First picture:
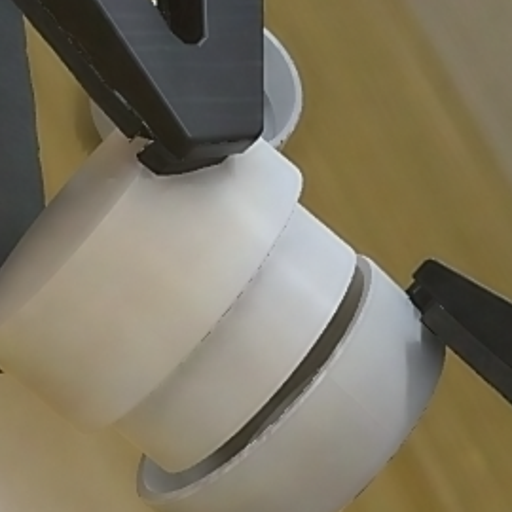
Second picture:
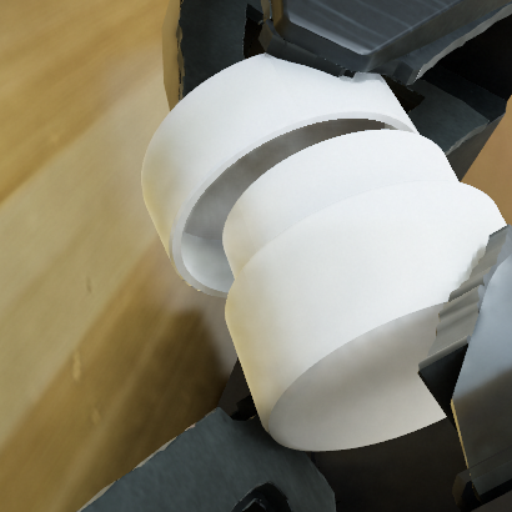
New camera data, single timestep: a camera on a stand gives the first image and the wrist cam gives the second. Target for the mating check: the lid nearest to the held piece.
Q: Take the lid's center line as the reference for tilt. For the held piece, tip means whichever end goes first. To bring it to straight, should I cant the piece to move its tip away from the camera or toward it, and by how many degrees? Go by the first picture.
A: Tip away from the camera, 4°
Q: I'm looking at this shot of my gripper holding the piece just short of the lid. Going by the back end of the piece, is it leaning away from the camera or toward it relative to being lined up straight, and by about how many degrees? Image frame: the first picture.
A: Away from the camera, 4°
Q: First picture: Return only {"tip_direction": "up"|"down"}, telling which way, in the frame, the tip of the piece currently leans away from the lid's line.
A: {"tip_direction": "up"}
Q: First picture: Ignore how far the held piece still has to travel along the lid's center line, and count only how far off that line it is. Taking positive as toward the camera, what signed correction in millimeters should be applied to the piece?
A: -3.4 mm
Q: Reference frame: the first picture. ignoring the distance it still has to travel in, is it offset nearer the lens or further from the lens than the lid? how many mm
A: nearer the lens, 3.4 mm
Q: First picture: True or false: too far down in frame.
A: False
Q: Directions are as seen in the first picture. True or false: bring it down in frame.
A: True
